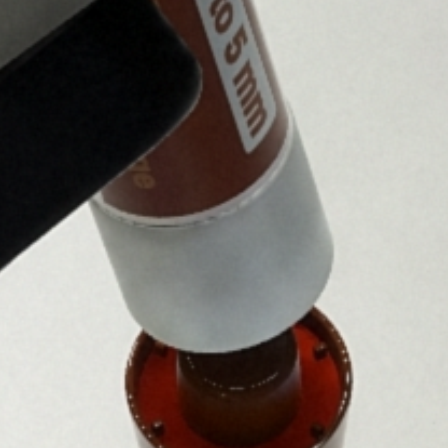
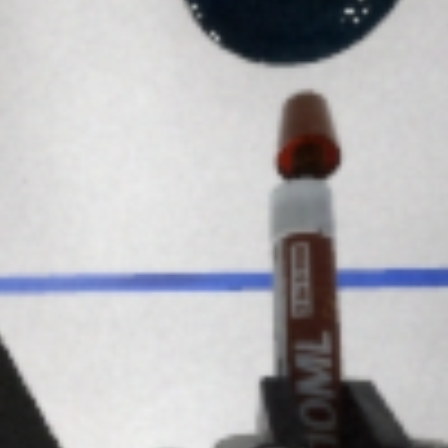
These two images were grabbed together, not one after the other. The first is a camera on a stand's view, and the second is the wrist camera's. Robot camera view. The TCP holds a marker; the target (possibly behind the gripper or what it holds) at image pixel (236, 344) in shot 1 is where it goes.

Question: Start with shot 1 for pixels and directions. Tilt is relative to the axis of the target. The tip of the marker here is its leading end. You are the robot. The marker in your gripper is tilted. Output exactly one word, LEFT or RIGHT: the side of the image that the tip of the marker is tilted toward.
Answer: RIGHT
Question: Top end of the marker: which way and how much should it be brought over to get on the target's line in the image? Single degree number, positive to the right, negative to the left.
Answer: 11°
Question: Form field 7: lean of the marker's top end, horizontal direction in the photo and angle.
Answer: Left, 11°
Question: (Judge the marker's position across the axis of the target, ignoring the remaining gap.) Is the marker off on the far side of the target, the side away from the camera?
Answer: Yes
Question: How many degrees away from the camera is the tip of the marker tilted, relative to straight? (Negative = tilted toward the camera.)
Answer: -9°
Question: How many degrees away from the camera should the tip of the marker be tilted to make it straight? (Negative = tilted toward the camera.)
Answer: 9°
